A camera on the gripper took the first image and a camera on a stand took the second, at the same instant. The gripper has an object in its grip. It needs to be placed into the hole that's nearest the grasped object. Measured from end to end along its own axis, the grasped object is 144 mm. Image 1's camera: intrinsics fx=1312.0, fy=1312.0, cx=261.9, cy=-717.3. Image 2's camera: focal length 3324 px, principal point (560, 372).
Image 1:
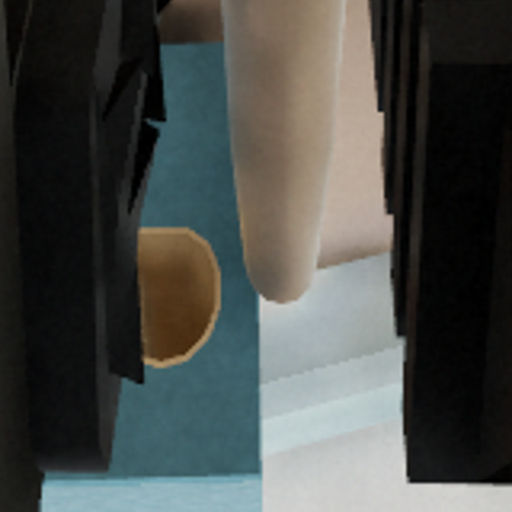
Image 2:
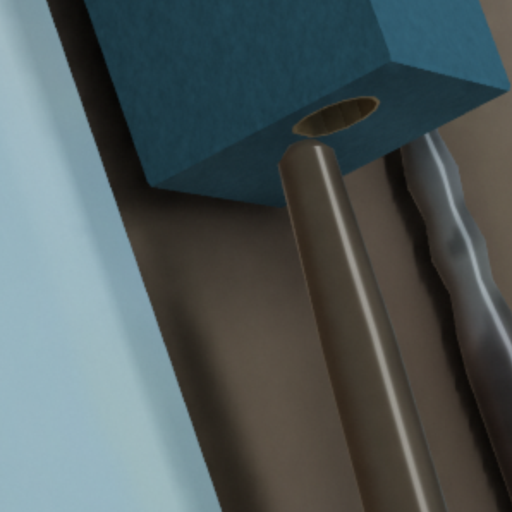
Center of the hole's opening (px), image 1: (161, 291)
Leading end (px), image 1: (280, 268)
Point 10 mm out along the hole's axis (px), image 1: (155, 245)
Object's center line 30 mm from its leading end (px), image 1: (282, 64)
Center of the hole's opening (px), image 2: (336, 117)
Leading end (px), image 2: (301, 143)
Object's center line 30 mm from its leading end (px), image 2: (380, 424)
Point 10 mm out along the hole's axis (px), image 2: (368, 204)
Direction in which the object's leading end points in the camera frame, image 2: [-0.27, -0.95, 0.17]
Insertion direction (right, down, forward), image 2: [-0.34, -0.92, 0.20]
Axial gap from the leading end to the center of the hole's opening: 0.0040 m
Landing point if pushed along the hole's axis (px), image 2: (288, 107)
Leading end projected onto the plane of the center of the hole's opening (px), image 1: (280, 286)
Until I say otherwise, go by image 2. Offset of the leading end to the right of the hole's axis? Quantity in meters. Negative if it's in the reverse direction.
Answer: -0.0043
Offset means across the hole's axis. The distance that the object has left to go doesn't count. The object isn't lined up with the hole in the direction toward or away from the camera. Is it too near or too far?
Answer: Too near
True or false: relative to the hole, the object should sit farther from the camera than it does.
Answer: True
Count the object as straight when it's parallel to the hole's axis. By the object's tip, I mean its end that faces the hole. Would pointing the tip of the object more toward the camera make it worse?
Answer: Yes
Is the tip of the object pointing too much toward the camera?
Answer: Yes
